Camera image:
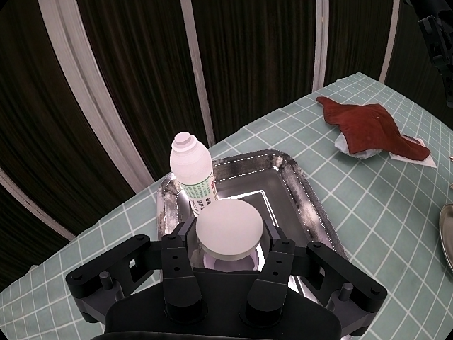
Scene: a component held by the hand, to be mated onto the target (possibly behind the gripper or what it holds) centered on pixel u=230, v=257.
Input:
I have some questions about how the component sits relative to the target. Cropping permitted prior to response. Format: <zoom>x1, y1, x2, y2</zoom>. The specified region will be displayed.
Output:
<zoom>160, 170, 310, 320</zoom>
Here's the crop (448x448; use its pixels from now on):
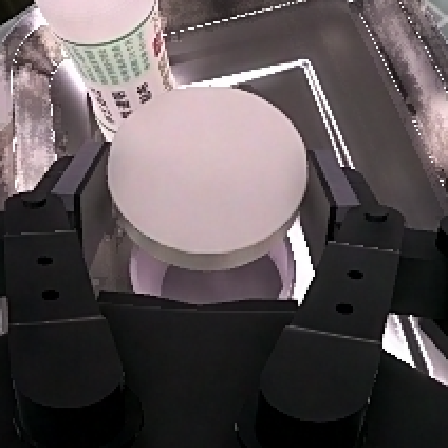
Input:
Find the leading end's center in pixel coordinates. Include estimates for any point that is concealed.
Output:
(207, 183)
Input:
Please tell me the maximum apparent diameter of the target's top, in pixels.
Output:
165
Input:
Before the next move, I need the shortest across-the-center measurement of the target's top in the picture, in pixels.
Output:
153
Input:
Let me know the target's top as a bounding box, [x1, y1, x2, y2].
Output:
[130, 188, 294, 341]
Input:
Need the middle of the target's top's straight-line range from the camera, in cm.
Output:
16.1 cm
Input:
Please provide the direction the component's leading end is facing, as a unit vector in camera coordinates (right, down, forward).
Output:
[0.00, 0.75, 0.66]
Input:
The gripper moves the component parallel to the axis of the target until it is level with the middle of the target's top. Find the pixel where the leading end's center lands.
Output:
(210, 195)
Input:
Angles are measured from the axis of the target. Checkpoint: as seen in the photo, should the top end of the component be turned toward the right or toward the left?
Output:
left
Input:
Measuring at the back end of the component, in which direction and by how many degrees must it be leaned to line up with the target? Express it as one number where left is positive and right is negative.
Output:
+8°
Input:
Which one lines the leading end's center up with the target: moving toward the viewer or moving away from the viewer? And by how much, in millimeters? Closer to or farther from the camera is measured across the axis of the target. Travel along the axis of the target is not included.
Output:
20 mm toward
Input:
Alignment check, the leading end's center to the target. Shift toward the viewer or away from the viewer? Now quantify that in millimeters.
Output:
20 mm toward
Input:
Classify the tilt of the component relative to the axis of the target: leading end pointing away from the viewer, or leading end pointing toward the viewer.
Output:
toward
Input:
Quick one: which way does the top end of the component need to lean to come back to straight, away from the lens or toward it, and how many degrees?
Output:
Toward the lens, 6°
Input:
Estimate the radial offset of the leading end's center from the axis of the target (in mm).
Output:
20
